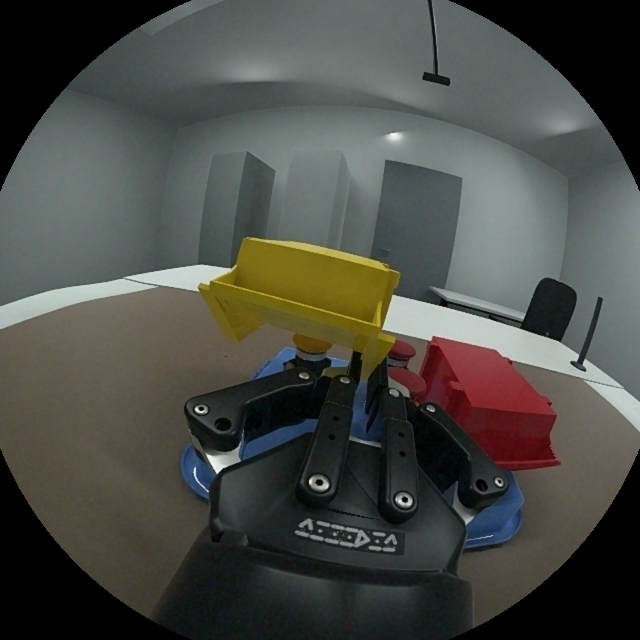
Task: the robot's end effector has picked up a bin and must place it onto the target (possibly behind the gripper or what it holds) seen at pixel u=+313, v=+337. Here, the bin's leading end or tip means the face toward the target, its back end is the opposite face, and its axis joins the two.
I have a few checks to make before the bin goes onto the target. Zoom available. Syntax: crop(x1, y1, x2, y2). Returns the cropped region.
crop(170, 200, 390, 420)
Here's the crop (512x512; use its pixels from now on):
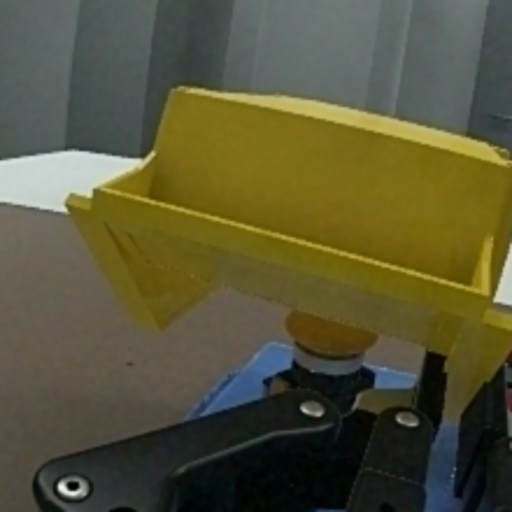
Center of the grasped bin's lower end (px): [335, 301]
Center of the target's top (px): [333, 318]
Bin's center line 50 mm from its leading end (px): [362, 185]
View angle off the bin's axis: 69°
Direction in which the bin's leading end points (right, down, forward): [-0.22, 0.92, 0.32]
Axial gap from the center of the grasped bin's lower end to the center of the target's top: 0.006 m
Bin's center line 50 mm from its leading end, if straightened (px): [354, 183]
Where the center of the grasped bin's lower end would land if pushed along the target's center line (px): [334, 313]

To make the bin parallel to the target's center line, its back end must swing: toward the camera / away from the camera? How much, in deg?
Away, 1°

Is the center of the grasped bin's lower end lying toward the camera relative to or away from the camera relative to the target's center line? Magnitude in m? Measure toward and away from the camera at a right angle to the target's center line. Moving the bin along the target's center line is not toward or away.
Can't tell exactly from this view: somewhere between 0.002 m toward and 0.009 m away. A closer look or another angle would help.
